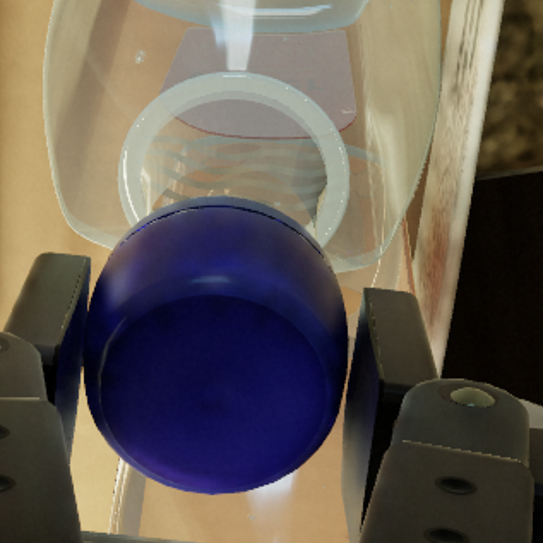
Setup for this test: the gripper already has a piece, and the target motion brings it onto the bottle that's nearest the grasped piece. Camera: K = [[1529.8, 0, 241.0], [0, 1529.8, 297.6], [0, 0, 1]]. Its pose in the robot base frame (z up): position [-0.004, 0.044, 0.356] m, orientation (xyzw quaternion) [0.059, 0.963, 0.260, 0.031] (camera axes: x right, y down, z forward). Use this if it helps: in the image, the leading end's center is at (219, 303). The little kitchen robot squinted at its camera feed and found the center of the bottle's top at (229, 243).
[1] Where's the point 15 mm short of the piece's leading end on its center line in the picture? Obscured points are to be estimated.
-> (215, 363)
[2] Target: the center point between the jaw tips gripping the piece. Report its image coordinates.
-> (214, 348)
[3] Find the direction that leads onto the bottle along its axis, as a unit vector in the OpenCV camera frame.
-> [0.03, -0.51, 0.86]
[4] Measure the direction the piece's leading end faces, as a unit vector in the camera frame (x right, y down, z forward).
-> [0.02, -0.46, 0.89]
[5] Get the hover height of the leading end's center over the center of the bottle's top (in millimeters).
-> 14.6
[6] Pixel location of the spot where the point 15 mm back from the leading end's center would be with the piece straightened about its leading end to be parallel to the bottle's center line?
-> (213, 368)
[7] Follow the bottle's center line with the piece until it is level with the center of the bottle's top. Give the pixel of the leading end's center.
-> (223, 247)
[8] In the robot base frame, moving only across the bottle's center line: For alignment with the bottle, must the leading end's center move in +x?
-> no
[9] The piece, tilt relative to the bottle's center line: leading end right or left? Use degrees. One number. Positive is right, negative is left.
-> 0
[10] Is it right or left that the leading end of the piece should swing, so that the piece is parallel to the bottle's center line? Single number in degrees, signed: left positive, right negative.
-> 0
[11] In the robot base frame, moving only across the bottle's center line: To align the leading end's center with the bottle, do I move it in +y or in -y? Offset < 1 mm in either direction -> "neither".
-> neither
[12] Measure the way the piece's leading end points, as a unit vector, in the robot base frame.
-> [0.02, 0.05, -1.00]
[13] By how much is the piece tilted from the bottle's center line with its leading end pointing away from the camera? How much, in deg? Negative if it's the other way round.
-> 3
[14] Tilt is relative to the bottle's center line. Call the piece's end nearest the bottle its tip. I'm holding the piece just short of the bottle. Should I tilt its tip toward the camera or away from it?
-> Toward the camera.
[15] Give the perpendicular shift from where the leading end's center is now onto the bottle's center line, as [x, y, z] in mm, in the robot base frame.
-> [-0.9, -0.4, 0.0]
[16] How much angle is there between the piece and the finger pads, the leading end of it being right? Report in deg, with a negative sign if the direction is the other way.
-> 0
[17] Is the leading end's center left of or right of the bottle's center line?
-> left
